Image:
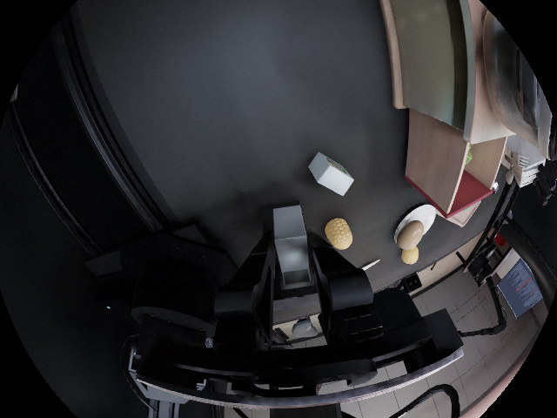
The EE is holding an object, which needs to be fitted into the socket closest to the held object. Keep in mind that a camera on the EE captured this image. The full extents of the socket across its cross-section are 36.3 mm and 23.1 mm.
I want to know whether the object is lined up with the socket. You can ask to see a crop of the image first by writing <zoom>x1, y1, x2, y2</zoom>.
<zoom>250, 210, 350, 310</zoom>
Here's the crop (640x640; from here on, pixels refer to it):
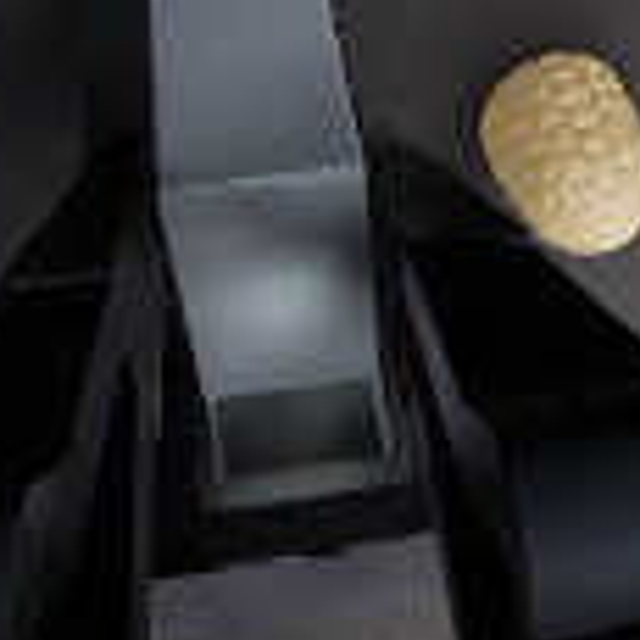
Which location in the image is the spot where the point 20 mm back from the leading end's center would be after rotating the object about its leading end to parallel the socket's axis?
(263, 177)
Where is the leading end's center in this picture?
(277, 283)
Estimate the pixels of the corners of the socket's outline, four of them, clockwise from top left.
(192, 264), (351, 240), (396, 453), (215, 480)
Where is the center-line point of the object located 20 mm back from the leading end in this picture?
(261, 174)
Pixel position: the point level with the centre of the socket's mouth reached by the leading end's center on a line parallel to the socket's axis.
(285, 345)
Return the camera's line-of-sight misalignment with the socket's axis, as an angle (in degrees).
35
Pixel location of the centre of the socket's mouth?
(288, 354)
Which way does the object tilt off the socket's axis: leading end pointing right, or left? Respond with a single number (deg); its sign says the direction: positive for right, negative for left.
0
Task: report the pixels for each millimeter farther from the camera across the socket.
6.0
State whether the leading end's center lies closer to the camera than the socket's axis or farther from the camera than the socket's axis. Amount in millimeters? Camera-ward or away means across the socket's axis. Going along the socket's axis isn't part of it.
1.5 mm farther
